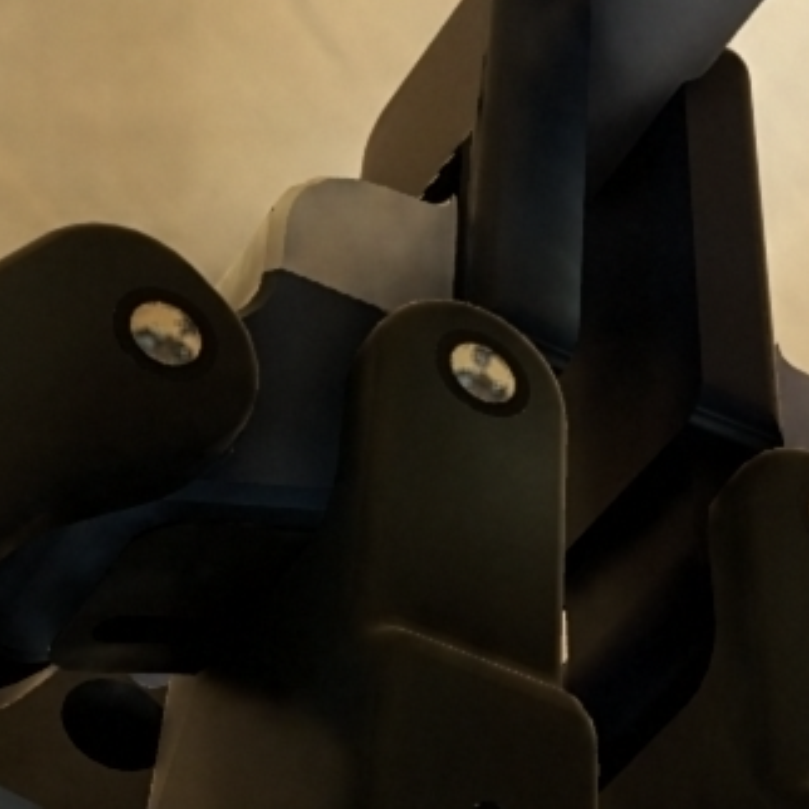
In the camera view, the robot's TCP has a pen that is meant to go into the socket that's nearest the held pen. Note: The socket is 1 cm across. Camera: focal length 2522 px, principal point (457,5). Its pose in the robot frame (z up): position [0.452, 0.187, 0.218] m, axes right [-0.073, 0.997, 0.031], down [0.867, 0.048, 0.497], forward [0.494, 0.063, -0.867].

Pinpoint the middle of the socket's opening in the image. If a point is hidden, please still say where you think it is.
(117,723)
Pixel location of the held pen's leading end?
(145,669)
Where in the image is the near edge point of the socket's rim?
(98,763)
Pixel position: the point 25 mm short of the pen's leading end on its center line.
(283,486)
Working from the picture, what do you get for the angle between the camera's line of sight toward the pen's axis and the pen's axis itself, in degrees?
44
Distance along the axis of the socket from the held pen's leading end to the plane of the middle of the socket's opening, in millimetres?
7 mm
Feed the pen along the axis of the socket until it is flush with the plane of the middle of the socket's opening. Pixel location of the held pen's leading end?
(118,724)
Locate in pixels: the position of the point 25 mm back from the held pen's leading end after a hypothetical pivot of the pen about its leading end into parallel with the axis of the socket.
(251,453)
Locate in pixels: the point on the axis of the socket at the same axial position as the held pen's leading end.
(144,669)
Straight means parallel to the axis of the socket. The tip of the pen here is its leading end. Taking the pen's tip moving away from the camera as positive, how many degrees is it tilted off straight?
4°
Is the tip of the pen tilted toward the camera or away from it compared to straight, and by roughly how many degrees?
Away from the camera, 4°
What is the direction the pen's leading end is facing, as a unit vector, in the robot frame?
[0.90, -0.43, -0.10]
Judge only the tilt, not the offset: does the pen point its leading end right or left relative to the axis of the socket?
left
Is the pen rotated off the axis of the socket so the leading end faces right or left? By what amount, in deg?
8 degrees left
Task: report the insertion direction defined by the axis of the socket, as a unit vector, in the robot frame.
[0.95, -0.33, 0.00]
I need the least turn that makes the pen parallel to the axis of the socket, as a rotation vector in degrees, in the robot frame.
[-2, -5, 7]
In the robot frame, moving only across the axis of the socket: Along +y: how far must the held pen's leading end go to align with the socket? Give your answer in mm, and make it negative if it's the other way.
0
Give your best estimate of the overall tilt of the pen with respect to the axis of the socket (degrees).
9
